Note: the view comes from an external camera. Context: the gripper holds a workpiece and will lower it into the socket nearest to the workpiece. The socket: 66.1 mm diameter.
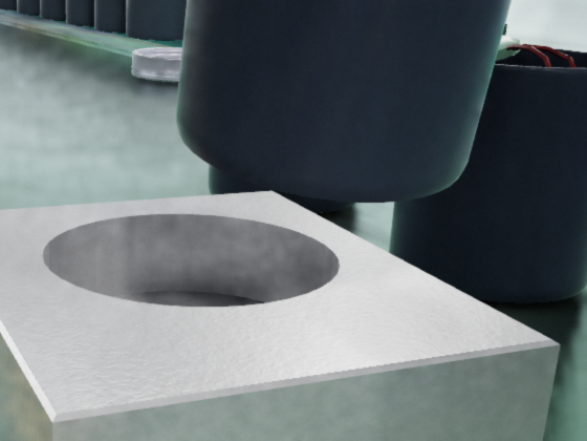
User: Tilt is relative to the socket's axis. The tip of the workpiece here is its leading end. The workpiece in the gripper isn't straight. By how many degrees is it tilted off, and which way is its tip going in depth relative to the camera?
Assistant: 10°, tip away from the camera
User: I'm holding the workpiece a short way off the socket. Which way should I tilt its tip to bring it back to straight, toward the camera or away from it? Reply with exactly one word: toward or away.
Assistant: toward
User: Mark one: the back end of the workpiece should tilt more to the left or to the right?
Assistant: left
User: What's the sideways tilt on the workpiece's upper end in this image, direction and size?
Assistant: Right, 5°
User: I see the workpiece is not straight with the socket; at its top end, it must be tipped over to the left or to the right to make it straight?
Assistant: It must be tipped to the left.
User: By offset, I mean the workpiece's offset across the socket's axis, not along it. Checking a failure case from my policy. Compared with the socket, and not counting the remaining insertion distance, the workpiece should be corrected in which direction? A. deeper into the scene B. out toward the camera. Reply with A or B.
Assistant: B
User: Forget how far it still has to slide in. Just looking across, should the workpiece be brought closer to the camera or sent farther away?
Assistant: closer
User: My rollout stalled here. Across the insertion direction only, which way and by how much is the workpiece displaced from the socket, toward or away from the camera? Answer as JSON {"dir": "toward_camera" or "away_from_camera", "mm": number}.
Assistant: {"dir": "away_from_camera", "mm": 3}
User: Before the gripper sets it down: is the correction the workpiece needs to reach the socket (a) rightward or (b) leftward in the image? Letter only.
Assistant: b
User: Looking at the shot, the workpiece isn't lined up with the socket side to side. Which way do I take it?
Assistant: Left
